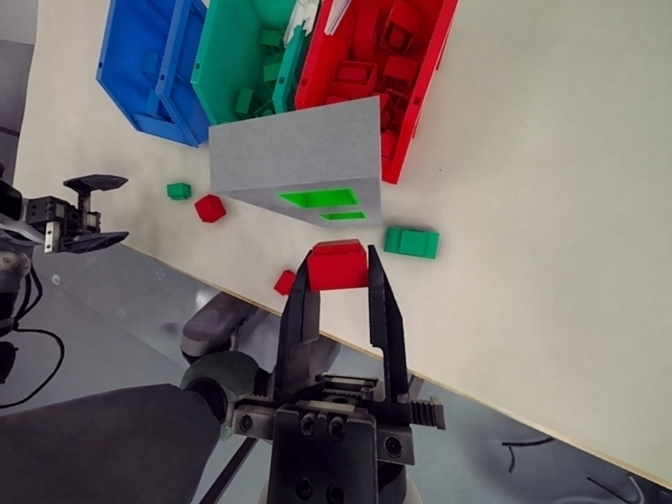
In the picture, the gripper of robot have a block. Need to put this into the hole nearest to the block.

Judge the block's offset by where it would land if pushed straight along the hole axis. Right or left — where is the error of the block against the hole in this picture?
Right
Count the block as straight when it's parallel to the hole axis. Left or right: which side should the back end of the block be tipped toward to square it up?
Left
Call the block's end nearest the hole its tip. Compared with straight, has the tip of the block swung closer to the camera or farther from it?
closer
